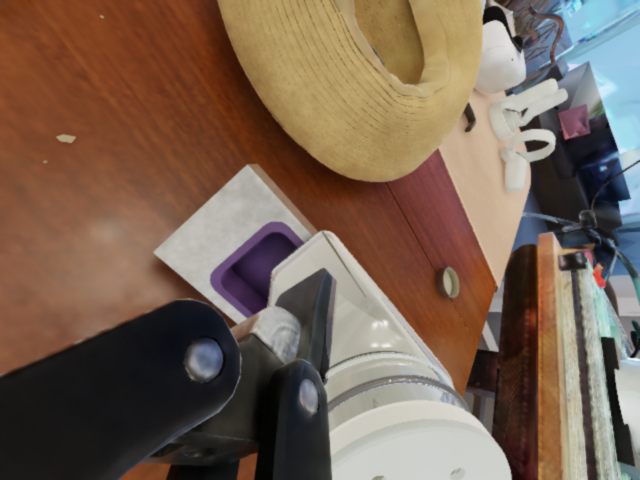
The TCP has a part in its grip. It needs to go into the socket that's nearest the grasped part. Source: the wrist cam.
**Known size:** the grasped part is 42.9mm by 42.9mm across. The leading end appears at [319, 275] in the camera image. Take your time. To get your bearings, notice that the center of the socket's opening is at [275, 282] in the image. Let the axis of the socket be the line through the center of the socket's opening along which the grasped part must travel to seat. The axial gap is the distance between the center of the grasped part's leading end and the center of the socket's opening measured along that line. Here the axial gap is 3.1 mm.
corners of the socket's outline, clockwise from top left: [214, 280], [277, 225], [332, 284], [273, 332]
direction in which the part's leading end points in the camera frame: [-0.14, -0.26, 0.96]
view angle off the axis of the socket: 27°
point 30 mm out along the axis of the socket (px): [269, 312]
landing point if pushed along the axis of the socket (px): [319, 273]
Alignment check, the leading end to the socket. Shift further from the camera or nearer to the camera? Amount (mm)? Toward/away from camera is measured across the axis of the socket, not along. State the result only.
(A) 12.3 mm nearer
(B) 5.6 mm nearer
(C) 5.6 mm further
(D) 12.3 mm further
C
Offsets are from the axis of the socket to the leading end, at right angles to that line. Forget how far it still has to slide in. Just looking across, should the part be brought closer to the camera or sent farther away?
farther away
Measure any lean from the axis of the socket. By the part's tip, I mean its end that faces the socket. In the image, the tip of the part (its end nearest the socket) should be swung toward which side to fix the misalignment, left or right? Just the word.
right
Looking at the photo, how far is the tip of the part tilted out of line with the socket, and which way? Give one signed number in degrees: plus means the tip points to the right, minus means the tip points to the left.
-3°
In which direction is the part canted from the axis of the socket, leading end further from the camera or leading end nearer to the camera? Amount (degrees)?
2° further
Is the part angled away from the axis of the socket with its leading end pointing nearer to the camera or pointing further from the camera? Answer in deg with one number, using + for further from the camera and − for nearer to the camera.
+2
